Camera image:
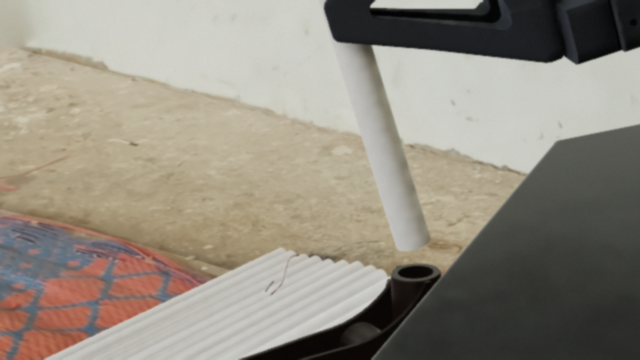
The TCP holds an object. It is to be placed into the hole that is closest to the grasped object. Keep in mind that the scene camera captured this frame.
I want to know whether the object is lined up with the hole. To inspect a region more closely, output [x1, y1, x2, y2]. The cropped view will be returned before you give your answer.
[300, 90, 530, 320]
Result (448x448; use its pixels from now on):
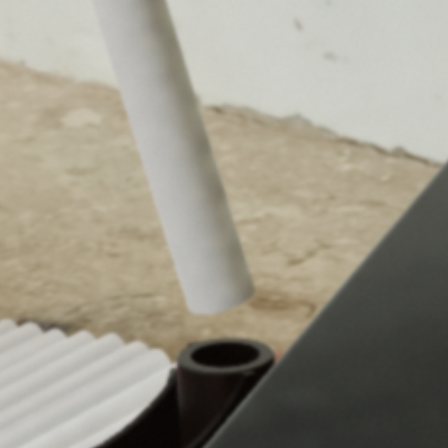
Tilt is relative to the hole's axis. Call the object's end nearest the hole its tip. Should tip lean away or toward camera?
toward
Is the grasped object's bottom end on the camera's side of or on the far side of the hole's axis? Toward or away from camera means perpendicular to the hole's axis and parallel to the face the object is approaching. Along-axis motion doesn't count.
camera's side
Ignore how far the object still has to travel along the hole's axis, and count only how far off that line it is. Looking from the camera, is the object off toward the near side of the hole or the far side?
Near side
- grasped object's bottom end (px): [221, 298]
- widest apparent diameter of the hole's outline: 69 px
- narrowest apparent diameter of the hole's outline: 25 px
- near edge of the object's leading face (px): [222, 311]
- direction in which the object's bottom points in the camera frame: [0.30, 0.91, 0.30]
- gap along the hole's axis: 13.0 mm
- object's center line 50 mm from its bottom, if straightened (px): [205, 48]
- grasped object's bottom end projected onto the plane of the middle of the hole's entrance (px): [225, 361]
